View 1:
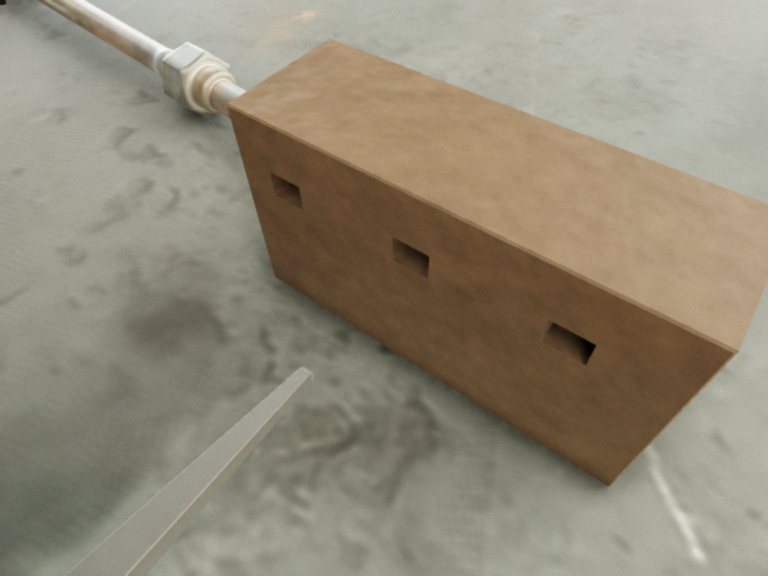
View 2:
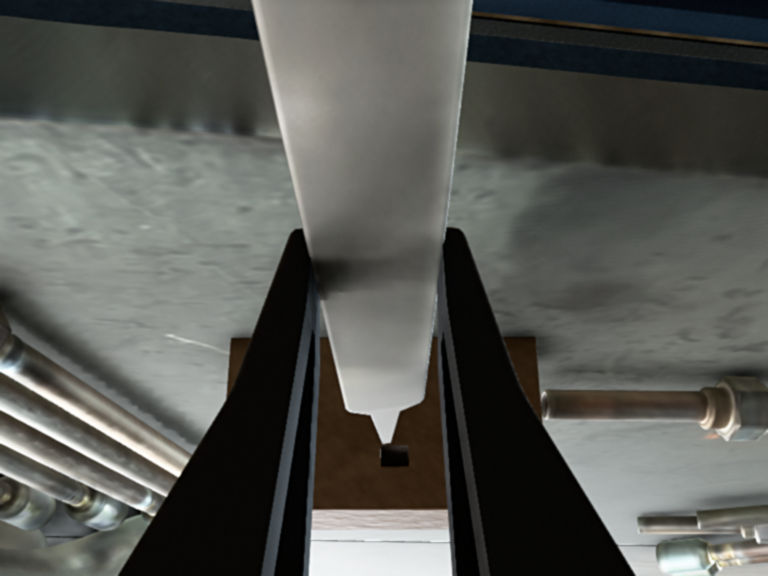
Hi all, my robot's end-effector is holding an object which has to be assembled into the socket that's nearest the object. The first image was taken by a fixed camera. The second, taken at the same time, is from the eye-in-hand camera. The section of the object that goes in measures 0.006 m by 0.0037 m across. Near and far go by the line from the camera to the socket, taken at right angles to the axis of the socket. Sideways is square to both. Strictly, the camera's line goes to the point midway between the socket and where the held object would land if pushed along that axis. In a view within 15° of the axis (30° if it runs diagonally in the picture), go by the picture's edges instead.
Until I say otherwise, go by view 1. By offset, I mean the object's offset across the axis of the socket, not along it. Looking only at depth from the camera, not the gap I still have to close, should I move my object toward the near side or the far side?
Toward the far side.

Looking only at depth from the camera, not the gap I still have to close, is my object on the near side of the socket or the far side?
It's on the near side.

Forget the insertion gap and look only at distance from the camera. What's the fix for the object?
Move it away from the camera.

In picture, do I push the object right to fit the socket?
No

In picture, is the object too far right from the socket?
Yes

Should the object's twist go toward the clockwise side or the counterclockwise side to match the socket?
clockwise

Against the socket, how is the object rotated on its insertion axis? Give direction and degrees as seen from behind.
Anticlockwise 7°

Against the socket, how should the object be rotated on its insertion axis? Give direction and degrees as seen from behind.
Clockwise 7°

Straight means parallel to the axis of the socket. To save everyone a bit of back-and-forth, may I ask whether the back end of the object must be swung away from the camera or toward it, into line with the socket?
Away

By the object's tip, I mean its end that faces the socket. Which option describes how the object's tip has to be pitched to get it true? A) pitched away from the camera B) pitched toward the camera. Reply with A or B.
B
